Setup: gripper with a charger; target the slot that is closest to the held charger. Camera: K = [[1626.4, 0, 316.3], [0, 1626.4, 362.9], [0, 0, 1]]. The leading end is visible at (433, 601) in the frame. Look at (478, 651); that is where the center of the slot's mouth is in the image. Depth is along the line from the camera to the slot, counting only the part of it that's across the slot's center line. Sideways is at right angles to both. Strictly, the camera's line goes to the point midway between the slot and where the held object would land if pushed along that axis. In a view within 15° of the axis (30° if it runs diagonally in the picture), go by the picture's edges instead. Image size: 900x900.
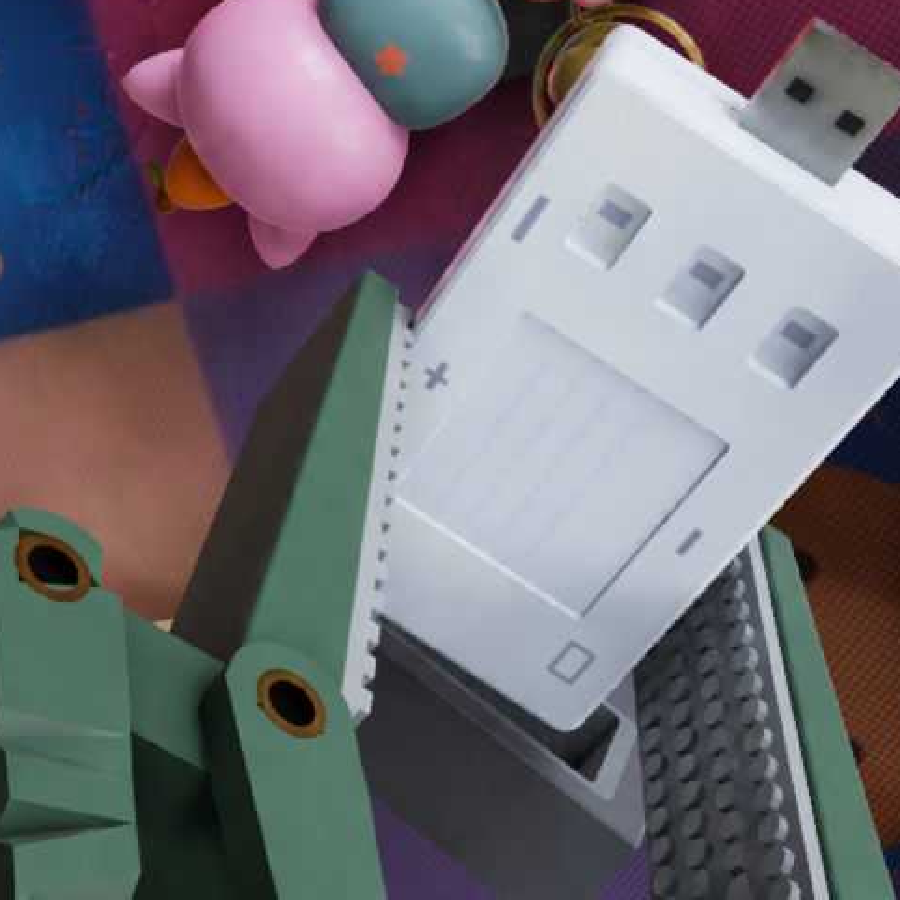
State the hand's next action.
Swing the charger's rear end 5° farther from the camera, pivoting on its leading end. Roll it 9° clockwise, as seen from its rear end. Move the charger 8.8 mm right and 23.7 mm farther from the camera. Then slide it straight in.
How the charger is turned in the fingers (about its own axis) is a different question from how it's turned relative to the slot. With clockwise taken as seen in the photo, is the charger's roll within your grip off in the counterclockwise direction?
No
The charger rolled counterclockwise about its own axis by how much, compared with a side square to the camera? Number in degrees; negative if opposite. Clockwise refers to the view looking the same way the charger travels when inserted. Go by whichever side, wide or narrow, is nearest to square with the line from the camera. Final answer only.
10
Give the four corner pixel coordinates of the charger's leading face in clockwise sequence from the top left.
(309, 472), (587, 655), (566, 740), (267, 544)
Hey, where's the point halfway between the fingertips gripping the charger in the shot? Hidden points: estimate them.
(525, 474)
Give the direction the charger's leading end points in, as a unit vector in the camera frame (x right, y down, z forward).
[-0.47, 0.72, 0.51]
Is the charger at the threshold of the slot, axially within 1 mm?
no
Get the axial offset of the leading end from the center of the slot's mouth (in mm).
15.7
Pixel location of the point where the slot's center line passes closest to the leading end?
(538, 575)
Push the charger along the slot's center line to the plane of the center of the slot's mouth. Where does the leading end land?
(371, 683)
